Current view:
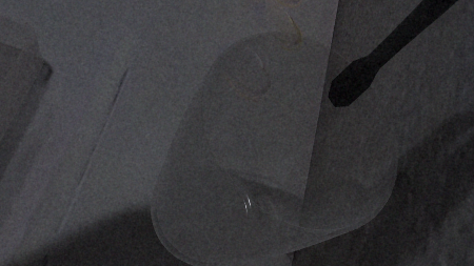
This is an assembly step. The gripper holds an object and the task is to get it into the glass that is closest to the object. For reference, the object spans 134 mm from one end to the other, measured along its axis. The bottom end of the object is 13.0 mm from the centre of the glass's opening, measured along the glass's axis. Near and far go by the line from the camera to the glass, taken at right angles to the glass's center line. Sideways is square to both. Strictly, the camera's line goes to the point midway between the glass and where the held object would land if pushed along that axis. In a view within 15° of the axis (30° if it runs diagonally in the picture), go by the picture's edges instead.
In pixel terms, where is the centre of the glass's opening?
(311, 124)
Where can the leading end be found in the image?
(331, 101)
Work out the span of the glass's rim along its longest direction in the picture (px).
215 px
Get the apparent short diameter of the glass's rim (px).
164 px
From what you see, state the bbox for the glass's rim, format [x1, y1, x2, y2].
[206, 34, 395, 229]
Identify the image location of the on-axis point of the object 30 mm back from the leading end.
(404, 33)
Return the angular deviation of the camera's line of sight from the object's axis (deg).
53°
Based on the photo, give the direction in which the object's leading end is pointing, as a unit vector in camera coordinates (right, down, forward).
[-0.56, 0.49, 0.67]
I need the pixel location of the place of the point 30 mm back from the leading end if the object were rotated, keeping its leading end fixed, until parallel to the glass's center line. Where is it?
(399, 41)
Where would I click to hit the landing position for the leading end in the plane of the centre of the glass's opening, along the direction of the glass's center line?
(309, 121)
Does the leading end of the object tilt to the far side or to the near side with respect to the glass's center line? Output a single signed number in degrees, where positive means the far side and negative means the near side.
-8
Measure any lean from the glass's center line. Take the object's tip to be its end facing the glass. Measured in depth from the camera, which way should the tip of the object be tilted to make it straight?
Away from the camera
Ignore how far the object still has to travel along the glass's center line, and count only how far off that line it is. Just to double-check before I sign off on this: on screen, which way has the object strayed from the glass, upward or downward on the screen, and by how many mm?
Upward, 1.1 mm
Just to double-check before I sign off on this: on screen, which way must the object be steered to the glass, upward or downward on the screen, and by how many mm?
Downward, 1.1 mm
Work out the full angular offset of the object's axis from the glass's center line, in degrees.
8°
